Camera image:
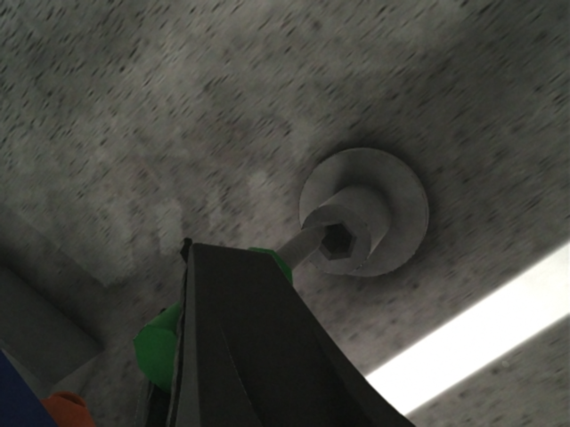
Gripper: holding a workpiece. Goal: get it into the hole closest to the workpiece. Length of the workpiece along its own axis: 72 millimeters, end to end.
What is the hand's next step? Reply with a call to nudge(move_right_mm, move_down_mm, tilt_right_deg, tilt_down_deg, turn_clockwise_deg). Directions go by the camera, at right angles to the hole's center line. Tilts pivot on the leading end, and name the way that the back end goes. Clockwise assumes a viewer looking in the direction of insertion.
nudge(3.4, 3.9, 9, -9, 0)
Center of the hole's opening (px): (335, 240)
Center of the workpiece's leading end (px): (320, 230)
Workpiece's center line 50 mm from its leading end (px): (225, 310)
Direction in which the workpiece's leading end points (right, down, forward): [0.48, -0.35, 0.80]
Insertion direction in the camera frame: [0.33, -0.22, 0.92]
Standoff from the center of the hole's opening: 4 mm
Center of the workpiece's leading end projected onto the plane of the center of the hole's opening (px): (324, 226)
